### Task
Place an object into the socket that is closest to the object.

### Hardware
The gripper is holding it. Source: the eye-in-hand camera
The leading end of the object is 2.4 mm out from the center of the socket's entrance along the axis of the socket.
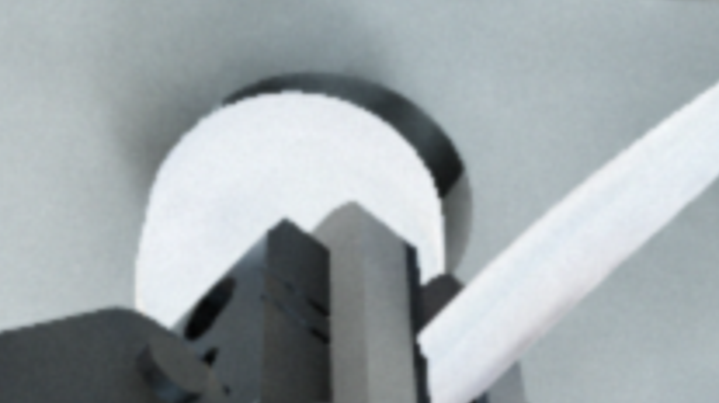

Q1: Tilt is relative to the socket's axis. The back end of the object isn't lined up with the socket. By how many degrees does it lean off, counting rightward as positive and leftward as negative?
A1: +2°
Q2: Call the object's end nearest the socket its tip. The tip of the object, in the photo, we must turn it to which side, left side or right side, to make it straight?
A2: right
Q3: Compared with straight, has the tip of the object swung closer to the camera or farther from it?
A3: farther
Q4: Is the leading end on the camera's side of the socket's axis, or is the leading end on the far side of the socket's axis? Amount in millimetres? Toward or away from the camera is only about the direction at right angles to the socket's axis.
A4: 0 mm
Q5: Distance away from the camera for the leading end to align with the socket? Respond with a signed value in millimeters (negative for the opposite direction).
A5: 0
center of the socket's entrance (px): (320, 209)
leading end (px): (295, 220)
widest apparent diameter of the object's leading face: 289 px
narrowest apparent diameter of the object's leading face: 256 px
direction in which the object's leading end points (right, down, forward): [0.00, -0.50, 0.87]
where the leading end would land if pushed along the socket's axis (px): (297, 208)
